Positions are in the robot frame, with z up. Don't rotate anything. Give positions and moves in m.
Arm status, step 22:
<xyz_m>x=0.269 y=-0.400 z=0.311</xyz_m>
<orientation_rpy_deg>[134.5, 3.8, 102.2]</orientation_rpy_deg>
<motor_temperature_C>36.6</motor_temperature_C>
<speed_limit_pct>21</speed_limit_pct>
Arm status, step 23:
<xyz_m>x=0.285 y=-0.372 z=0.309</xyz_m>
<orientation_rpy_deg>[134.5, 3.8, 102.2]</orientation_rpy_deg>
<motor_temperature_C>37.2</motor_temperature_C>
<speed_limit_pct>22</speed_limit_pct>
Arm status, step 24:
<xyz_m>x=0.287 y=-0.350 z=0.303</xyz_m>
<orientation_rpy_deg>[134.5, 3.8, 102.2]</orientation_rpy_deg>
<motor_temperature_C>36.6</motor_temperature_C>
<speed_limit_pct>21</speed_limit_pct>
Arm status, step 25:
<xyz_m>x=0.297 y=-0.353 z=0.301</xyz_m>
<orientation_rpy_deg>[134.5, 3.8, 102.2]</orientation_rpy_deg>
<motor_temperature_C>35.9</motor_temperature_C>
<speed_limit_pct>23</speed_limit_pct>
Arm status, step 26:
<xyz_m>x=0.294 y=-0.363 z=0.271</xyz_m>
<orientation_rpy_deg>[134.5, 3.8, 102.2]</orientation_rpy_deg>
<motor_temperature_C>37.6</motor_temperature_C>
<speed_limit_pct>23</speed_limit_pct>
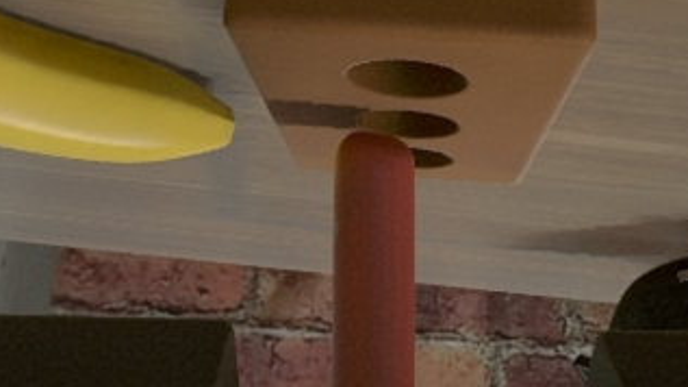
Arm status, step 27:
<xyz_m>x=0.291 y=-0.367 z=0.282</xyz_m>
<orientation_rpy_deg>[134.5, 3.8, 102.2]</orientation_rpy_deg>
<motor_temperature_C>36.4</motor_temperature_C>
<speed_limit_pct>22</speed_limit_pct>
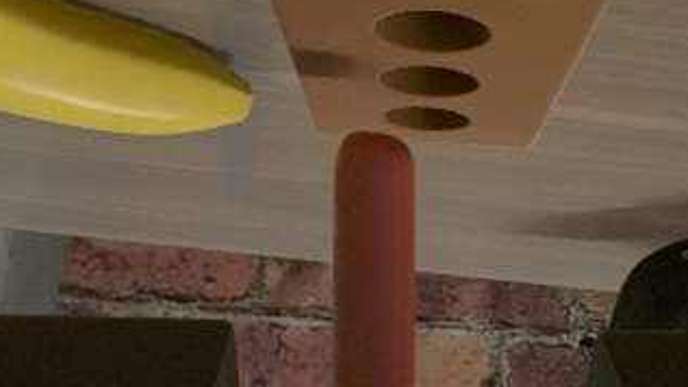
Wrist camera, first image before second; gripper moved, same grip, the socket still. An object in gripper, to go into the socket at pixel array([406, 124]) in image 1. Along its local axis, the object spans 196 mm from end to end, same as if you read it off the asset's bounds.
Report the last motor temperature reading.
36.4 C

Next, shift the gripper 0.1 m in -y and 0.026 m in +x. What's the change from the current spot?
x=0.026 y=-0.100 z=0.000

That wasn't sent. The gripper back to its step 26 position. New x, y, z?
x=0.294 y=-0.363 z=0.271
